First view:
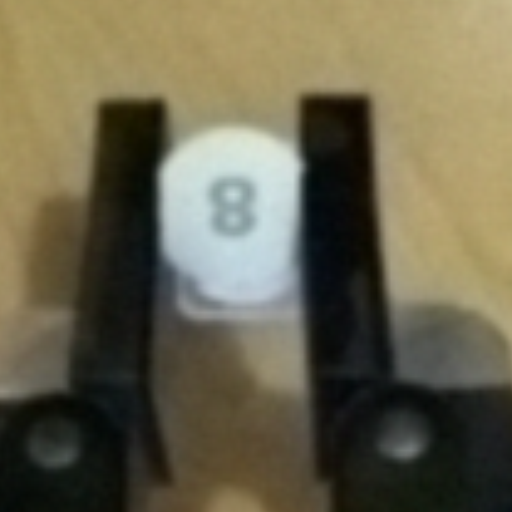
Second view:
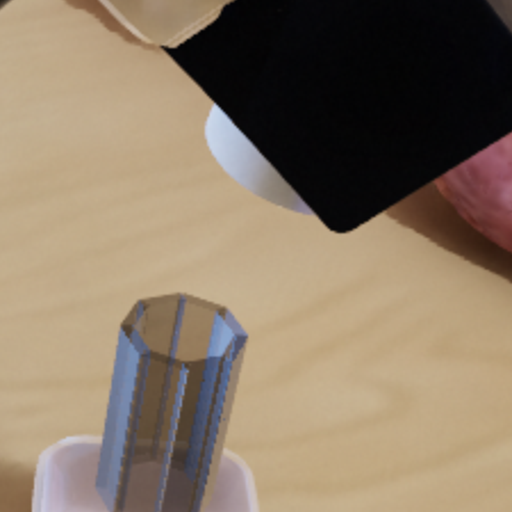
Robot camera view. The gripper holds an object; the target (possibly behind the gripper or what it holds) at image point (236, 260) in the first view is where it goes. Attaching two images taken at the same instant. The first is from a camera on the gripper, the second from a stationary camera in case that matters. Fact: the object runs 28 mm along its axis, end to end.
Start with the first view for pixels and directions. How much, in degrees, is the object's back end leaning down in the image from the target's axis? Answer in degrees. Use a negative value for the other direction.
-12

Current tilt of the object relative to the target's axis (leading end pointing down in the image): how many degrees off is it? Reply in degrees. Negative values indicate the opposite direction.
12
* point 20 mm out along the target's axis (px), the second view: [212, 168]

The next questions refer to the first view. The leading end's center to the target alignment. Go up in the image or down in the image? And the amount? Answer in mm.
down, 7.0 mm

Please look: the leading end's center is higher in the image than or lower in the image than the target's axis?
higher
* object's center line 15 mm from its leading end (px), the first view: [237, 219]
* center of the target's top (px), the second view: [183, 330]

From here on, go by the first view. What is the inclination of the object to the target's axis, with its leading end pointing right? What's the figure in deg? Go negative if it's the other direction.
-3
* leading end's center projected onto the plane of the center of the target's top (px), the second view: [250, 356]
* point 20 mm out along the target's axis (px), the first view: [219, 282]
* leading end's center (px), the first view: [242, 232]
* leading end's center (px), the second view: [293, 156]
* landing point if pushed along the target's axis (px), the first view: [259, 211]

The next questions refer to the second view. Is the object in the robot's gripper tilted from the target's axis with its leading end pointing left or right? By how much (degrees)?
left, 13 degrees

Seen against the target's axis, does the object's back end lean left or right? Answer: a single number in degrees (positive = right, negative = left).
13
